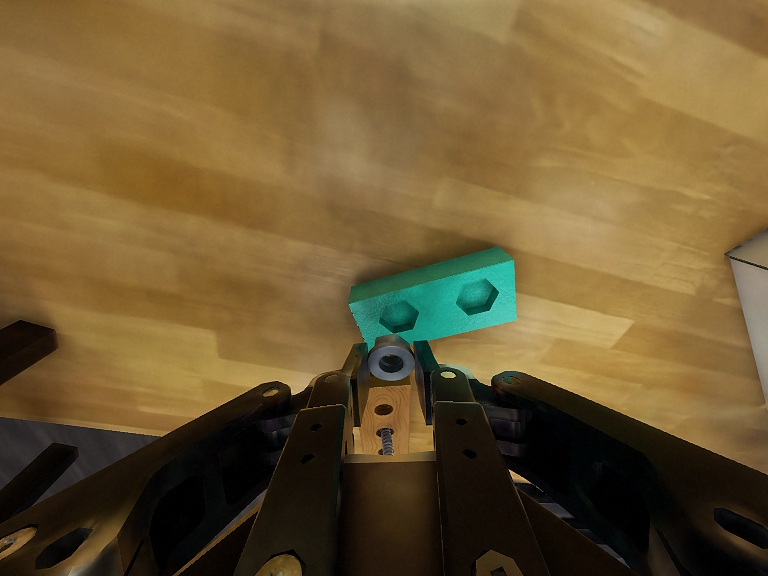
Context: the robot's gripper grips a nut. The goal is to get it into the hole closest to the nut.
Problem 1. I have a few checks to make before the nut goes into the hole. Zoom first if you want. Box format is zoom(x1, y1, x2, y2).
zoom(330, 260, 440, 370)
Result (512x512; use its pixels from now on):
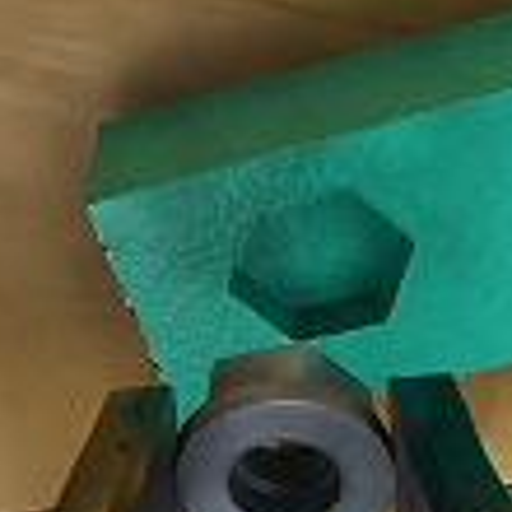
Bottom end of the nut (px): (282, 408)
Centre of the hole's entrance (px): (319, 267)
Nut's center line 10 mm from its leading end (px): (284, 472)
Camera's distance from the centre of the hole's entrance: 14.7 cm
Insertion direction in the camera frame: [-0.02, -0.49, 0.87]
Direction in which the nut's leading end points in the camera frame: [0.00, -0.48, 0.88]
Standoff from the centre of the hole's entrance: 17.6 mm
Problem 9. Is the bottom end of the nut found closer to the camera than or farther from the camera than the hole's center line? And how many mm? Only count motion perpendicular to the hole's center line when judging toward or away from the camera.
6.6 mm farther
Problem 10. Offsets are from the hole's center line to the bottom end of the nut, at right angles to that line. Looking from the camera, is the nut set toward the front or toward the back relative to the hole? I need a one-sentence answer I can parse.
It is set toward the back.
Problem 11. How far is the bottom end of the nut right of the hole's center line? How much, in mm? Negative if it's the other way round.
-5.8
